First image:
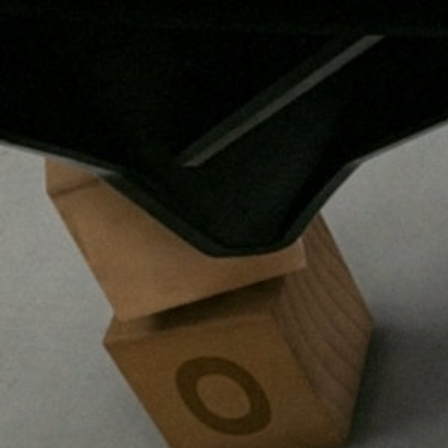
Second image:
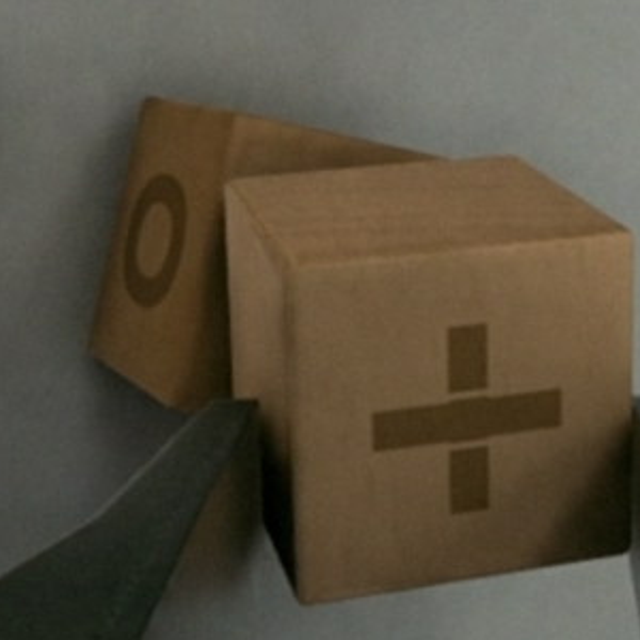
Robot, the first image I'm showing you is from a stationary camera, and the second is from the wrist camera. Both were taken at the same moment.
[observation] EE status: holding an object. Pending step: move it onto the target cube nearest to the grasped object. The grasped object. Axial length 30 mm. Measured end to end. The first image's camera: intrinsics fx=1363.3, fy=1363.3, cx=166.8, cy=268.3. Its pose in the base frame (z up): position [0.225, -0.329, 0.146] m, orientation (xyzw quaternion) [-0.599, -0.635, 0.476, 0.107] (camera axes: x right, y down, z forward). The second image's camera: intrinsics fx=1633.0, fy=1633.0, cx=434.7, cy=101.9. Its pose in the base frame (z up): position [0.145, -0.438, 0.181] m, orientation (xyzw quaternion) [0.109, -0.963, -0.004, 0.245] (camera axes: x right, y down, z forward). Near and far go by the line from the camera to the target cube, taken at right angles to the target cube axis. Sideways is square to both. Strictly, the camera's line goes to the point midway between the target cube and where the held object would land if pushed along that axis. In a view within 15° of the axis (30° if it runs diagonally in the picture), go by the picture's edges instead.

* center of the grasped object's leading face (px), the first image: [202, 228]
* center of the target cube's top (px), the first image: [205, 263]
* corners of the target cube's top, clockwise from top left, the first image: [149, 220], [310, 185], [272, 314], [97, 344]
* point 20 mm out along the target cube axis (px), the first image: [150, 166]
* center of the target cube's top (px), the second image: [338, 283]
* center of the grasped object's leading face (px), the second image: [377, 308]
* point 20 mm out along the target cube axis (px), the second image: [430, 318]
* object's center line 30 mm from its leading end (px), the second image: [469, 419]
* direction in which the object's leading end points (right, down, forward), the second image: [-0.29, -0.19, 0.94]
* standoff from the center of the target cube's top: 5.3 mm
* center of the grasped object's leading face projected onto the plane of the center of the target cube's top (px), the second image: [354, 299]
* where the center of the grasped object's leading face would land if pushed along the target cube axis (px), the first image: [216, 253]
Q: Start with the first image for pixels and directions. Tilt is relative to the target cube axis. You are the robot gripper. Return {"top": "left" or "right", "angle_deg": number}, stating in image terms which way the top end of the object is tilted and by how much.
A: {"top": "right", "angle_deg": 3}
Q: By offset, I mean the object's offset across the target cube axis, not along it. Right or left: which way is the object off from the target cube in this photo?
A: It's off to the right.
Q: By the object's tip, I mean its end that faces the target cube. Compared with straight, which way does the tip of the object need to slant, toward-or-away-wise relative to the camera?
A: Toward the camera
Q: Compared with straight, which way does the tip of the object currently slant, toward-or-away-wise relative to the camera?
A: Away from the camera
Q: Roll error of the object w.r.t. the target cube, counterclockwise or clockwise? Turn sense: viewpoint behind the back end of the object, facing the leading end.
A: counterclockwise
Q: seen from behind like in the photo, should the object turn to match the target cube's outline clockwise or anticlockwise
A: clockwise
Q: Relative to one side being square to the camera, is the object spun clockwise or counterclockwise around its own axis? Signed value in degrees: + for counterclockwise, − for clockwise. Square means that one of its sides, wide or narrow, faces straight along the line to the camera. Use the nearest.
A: -11
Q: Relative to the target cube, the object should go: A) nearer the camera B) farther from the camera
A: A
